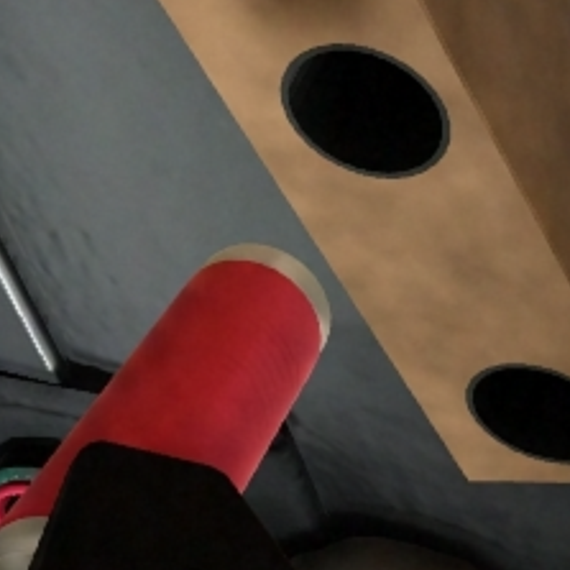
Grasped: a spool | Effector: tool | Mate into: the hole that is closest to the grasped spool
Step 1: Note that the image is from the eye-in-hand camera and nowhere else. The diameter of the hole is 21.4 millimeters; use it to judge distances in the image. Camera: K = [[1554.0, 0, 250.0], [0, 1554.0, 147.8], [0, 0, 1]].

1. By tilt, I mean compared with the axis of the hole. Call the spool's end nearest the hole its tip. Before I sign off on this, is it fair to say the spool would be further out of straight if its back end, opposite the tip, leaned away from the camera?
No

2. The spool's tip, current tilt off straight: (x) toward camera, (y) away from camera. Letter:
y

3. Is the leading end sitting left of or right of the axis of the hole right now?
Left

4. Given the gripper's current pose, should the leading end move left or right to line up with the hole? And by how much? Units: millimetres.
0.6 mm right
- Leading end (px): [262, 306]
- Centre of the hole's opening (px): [364, 113]
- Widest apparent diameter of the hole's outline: 163 px
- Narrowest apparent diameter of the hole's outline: 110 px
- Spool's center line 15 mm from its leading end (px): [218, 372]
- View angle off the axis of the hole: 47°
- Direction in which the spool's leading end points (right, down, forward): [0.32, -0.39, 0.86]

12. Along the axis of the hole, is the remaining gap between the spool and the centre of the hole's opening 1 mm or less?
No
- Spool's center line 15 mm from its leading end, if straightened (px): [212, 406]
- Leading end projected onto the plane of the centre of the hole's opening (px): [359, 111]
